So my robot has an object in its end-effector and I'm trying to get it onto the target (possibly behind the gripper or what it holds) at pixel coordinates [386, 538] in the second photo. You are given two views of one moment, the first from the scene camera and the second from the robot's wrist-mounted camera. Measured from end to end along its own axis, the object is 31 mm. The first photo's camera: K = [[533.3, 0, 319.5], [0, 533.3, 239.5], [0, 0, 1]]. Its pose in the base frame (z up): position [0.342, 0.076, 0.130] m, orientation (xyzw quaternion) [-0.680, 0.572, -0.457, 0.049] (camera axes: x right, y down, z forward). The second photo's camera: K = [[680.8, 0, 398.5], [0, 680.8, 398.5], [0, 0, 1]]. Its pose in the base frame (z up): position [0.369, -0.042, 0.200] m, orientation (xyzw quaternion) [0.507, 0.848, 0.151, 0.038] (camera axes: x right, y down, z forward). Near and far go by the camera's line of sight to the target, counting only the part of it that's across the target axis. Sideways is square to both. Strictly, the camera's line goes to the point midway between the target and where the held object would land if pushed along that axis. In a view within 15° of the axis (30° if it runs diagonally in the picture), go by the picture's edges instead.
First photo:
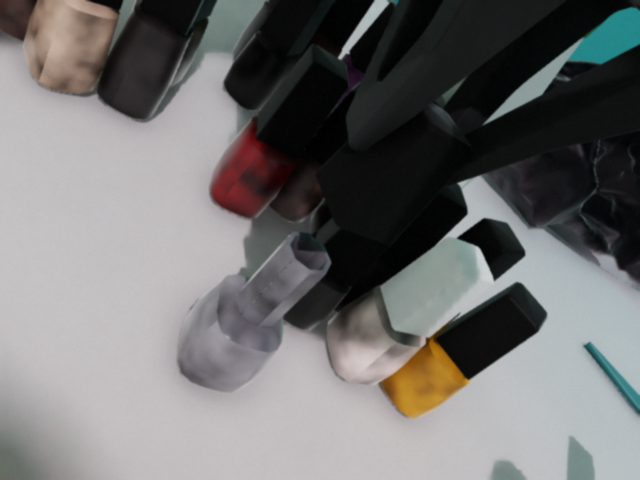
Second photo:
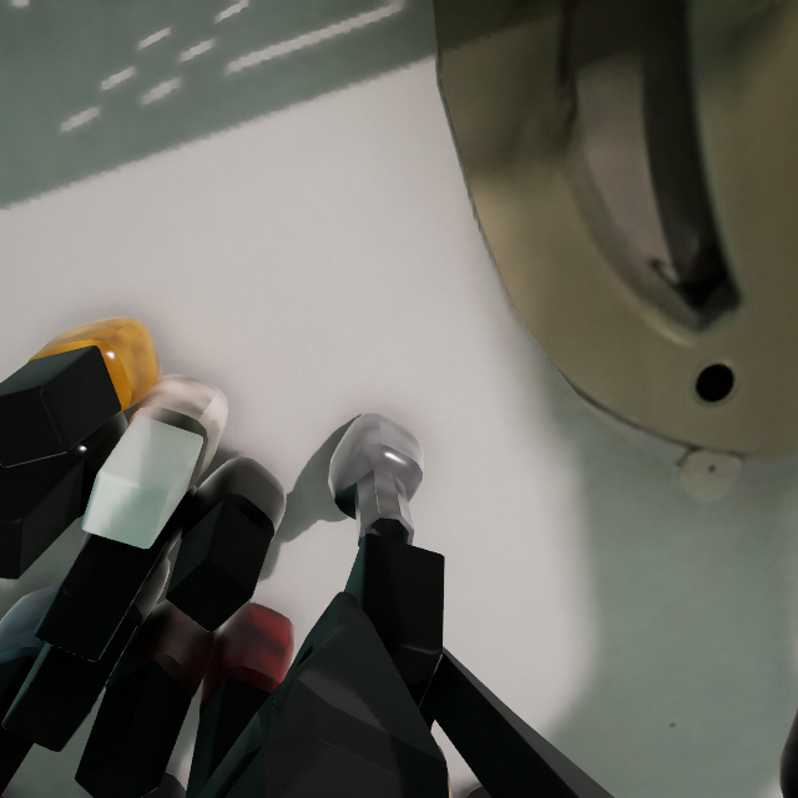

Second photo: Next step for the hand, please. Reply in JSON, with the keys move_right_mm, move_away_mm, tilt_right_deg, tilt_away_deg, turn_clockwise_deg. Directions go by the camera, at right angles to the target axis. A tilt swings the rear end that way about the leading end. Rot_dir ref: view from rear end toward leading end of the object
{"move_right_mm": -0.2, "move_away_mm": 0.5, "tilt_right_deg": 6, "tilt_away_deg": -2, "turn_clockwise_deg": 0}
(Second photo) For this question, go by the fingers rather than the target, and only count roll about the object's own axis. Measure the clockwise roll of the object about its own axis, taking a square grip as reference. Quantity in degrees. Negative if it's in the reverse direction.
-15
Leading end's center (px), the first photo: x=353, y=208
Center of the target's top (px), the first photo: x=309, y=252
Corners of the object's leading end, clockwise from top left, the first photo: x=313, y=170, x=367, y=194, x=392, y=246, x=336, y=226
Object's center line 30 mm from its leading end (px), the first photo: x=437, y=121
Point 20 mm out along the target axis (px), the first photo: x=352, y=207
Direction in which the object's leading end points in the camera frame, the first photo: [-0.61, 0.63, 0.48]
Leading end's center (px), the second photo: x=392, y=578
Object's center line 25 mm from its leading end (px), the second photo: x=390, y=653
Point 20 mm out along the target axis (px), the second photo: x=392, y=580
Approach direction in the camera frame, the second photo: [-0.09, -0.29, 0.95]
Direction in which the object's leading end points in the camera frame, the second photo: [0.01, -0.34, 0.94]
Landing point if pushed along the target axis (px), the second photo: x=386, y=536
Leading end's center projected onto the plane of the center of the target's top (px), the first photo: x=309, y=254
